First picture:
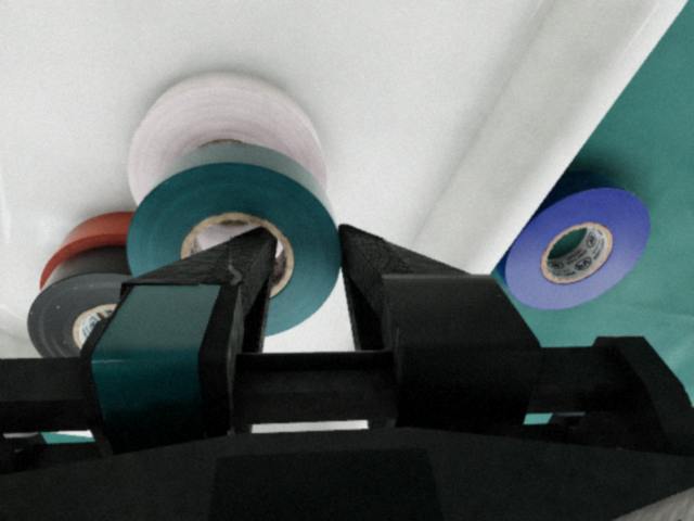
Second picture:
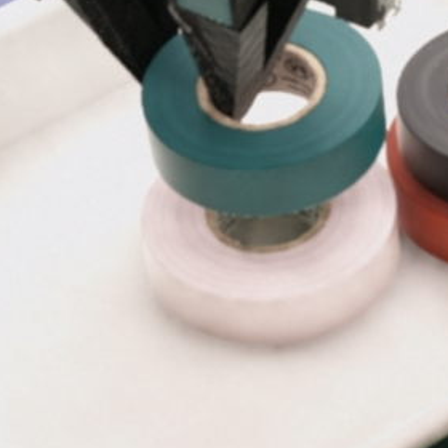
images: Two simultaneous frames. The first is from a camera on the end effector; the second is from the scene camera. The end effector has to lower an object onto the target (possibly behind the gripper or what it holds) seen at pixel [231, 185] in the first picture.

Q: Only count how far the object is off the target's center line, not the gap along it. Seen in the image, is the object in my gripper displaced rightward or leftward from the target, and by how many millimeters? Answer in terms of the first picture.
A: Rightward, 6 mm
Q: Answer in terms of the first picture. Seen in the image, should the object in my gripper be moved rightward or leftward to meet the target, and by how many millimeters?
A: Leftward, 6 mm
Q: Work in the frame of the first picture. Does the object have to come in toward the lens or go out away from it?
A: in
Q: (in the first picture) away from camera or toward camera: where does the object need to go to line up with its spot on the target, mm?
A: toward camera, 9 mm
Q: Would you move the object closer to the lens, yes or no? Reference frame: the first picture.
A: Yes
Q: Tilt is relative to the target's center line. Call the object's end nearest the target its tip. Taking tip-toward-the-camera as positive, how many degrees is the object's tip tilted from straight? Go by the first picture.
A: -2 degrees
